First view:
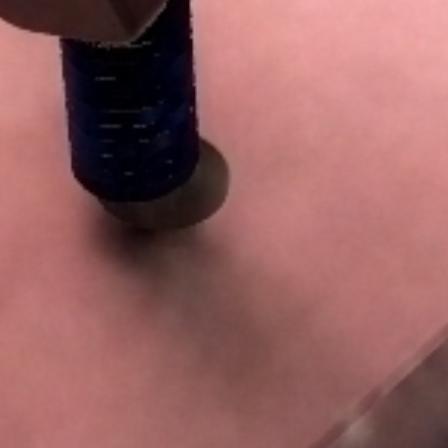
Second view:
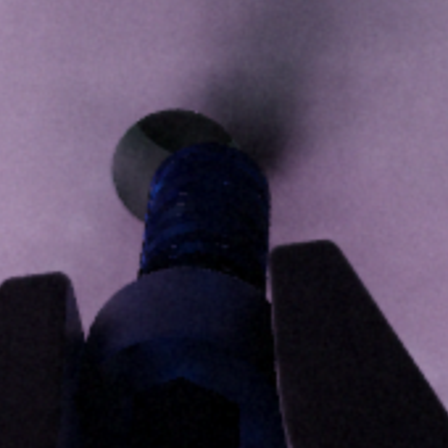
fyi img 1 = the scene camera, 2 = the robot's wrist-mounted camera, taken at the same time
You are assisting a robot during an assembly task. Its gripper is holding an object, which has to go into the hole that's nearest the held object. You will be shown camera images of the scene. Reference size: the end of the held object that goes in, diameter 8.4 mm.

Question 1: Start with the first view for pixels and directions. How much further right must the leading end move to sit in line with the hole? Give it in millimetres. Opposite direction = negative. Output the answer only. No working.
+1.7
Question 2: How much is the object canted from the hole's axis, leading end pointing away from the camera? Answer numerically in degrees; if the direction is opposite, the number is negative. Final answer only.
-3
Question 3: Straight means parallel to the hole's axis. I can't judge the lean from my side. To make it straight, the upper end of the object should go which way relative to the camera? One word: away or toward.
toward
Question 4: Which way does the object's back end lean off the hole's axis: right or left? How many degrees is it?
left, 4°
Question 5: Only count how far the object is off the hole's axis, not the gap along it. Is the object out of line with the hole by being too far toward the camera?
Yes
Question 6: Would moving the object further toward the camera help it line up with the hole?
No
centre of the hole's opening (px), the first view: [161, 177]
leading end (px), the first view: [135, 163]
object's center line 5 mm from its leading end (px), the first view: [133, 105]
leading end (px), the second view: [210, 192]
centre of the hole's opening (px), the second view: [177, 171]
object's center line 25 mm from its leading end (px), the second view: [186, 395]
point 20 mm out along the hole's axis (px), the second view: [155, 297]
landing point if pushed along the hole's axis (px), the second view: [212, 175]
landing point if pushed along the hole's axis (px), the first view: [133, 195]
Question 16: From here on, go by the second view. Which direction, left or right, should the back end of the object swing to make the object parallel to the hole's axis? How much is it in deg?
left, 1°
